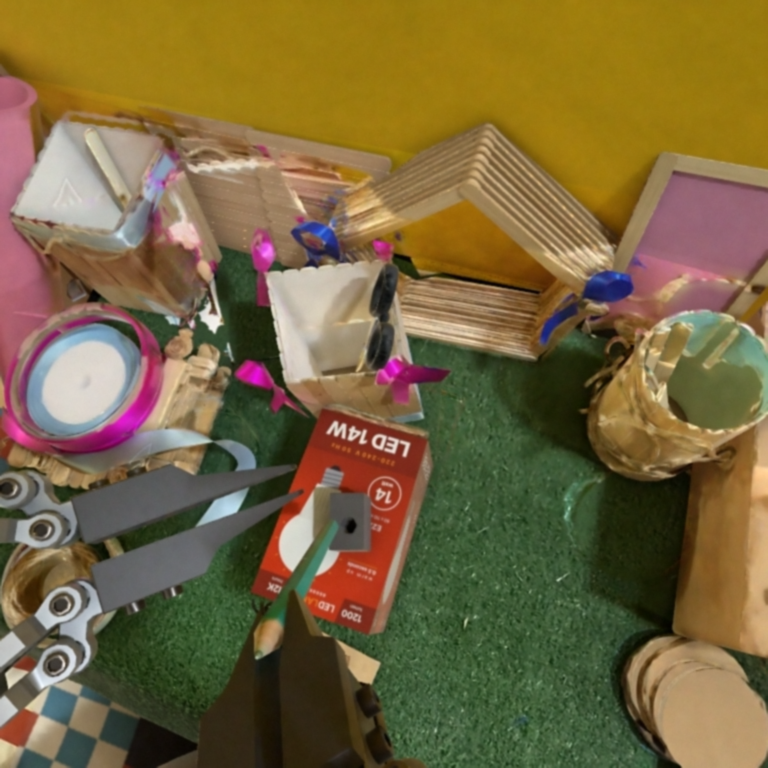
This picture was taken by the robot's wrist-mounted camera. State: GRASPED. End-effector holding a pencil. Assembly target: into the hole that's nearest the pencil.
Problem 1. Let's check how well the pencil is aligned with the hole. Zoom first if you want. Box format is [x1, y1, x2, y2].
[280, 460, 380, 560]
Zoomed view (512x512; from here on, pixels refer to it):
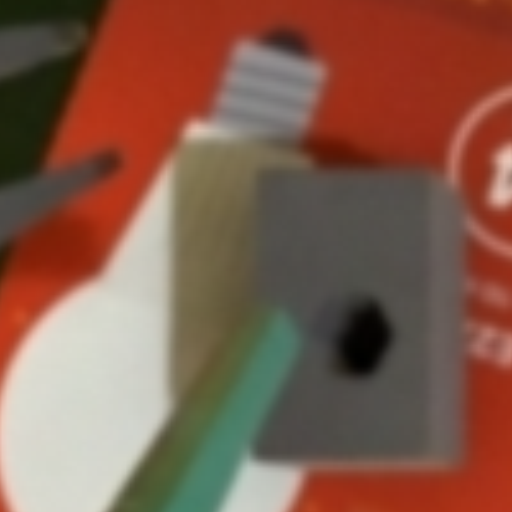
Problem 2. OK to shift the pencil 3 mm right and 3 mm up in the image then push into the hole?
No. Swing the pencil's back end 7 degrees left and 13 degrees up in the image, pivoting on its leading end. Then make that move, and push it straight in.
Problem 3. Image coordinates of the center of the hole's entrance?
x=350, y=334
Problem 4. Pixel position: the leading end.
x=261, y=341
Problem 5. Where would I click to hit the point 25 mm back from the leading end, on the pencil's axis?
x=237, y=384
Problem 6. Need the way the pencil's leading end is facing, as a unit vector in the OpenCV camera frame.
[0.00, 0.09, 1.00]
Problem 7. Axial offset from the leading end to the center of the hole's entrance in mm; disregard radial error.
Can't tell exactly from nearly end-on: probably 2 to 37 mm. A look from the side would settle it.
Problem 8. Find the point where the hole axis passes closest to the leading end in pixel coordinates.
x=290, y=310
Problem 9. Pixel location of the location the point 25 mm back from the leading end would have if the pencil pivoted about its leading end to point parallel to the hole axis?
x=203, y=320
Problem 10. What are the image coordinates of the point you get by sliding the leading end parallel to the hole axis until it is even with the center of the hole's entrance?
x=323, y=363
